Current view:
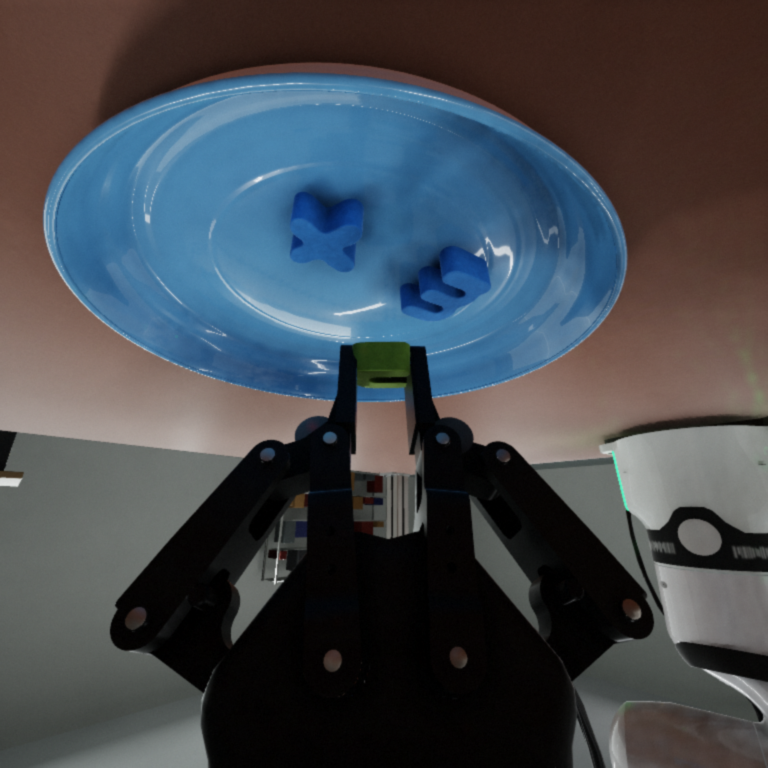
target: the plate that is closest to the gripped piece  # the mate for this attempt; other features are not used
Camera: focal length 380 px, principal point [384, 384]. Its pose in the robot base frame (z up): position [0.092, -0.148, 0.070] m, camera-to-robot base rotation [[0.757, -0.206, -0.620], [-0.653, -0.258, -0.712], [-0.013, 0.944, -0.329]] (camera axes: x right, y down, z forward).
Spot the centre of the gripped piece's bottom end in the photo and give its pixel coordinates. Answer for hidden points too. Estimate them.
[382, 352]

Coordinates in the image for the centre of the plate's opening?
[351, 335]

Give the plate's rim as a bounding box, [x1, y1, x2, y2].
[57, 95, 617, 401]

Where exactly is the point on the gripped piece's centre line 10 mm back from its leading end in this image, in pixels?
[381, 375]

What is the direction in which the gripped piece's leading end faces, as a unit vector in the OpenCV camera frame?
[0.01, -0.95, 0.31]

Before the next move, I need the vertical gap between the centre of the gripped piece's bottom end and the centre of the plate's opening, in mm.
8.7

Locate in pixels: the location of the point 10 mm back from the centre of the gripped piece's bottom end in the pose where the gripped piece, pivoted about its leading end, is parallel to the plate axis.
[381, 375]

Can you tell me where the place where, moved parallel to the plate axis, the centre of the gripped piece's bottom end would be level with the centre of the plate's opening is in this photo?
[382, 333]

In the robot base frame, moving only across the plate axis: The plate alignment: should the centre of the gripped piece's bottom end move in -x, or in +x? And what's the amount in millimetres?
11.4 mm -x

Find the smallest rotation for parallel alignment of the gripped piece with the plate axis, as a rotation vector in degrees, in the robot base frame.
[-1, 1, 0]

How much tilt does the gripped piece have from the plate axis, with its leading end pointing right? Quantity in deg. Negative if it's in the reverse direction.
0

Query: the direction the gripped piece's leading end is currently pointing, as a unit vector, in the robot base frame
[0.01, 0.02, -1.00]

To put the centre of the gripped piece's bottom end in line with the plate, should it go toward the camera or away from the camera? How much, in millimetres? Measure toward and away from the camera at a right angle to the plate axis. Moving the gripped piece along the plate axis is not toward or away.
3.0 mm away

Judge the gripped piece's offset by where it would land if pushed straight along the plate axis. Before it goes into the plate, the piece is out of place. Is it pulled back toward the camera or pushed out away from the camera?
Pulled back

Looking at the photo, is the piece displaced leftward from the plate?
No

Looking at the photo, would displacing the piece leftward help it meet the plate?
Yes
